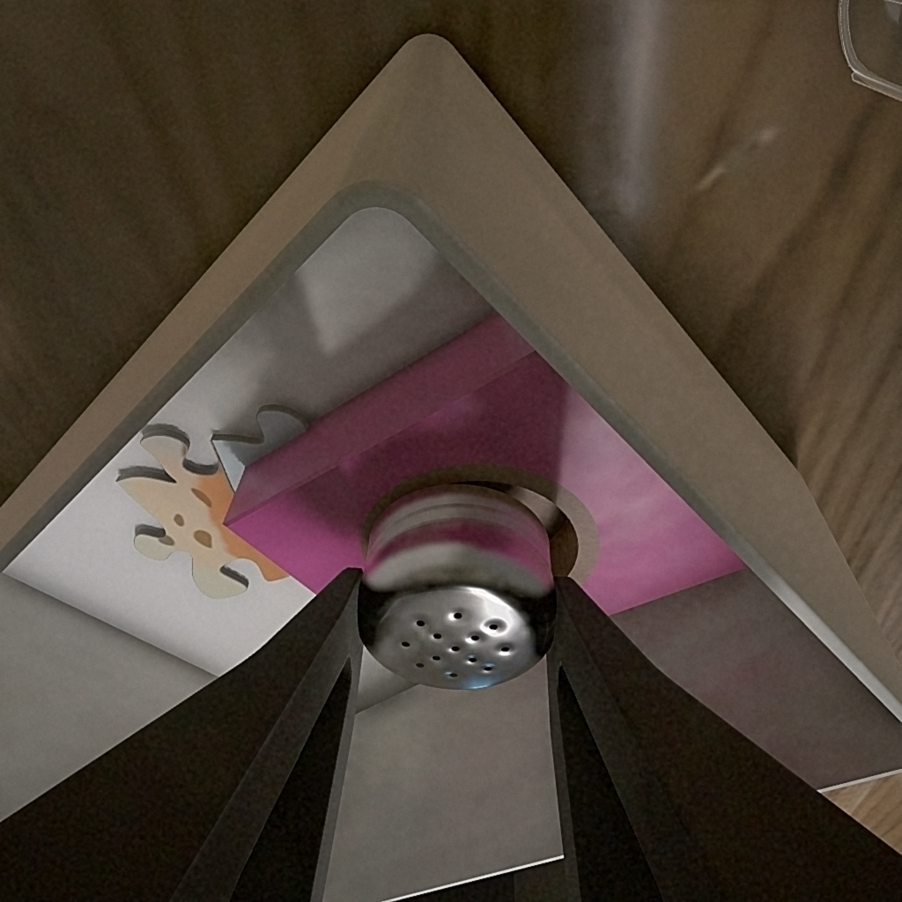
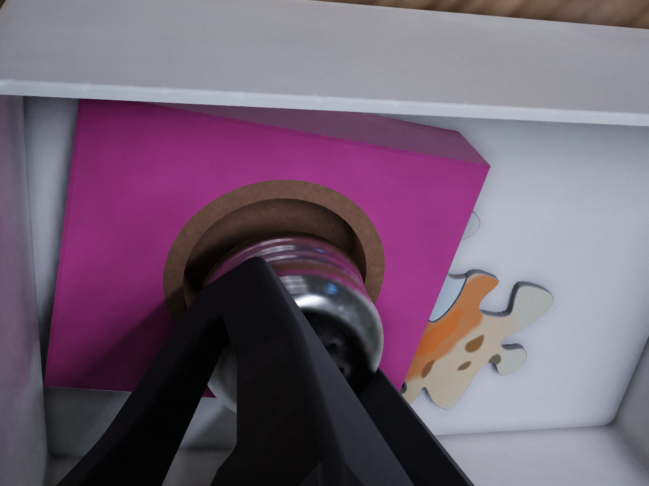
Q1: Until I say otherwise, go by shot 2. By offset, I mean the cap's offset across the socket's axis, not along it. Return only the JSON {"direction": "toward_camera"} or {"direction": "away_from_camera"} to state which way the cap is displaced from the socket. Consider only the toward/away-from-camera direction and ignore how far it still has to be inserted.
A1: {"direction": "away_from_camera"}

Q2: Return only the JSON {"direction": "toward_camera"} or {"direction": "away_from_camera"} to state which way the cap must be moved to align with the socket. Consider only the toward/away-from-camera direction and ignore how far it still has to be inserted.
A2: {"direction": "toward_camera"}

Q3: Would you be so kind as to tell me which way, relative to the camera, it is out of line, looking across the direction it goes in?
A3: Away from the camera

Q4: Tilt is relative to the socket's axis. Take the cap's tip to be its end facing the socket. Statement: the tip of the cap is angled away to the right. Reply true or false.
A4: true

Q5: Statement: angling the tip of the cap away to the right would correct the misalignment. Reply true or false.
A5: false
